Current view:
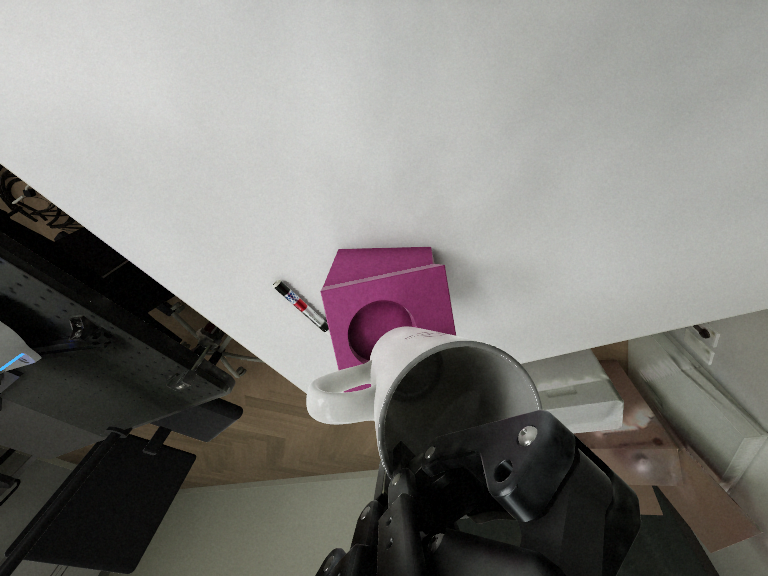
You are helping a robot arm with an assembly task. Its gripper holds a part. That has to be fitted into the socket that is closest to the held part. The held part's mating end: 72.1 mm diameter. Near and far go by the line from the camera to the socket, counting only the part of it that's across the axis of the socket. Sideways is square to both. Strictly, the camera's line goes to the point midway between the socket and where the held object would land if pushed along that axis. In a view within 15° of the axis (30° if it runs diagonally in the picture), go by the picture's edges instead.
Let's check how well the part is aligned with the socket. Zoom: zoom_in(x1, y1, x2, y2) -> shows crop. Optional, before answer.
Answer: zoom_in(210, 230, 500, 520)
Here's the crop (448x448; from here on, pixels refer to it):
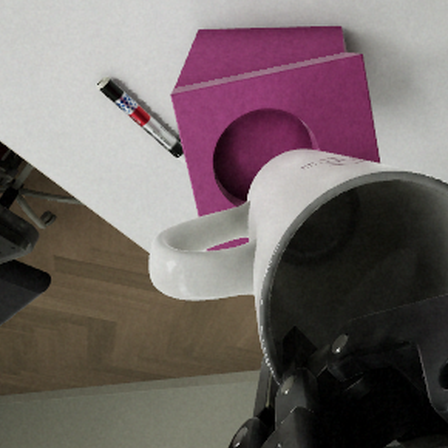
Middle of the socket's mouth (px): [267, 162]
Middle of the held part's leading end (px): [303, 206]
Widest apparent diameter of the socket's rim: 109 px
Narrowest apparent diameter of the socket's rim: 103 px
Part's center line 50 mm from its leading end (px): [325, 230]
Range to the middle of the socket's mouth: 28.6 cm
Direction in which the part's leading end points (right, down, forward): [-0.14, 0.03, 0.99]
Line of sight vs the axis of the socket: 18°

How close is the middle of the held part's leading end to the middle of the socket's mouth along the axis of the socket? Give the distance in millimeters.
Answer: Unclear from this far: probably 23 to 52 mm. A closer look would settle it.
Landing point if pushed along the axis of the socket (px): [292, 188]

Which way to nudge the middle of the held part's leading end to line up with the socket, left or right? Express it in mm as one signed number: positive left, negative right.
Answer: +5.5

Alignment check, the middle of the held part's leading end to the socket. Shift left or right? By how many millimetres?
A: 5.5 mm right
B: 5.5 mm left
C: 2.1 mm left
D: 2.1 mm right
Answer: B

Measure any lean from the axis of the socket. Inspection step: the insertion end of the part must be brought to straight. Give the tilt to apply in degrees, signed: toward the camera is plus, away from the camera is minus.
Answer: 7°

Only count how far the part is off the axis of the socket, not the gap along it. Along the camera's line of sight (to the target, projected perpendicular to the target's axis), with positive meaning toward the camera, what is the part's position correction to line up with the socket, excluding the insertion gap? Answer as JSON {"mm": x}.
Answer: {"mm": 25.4}
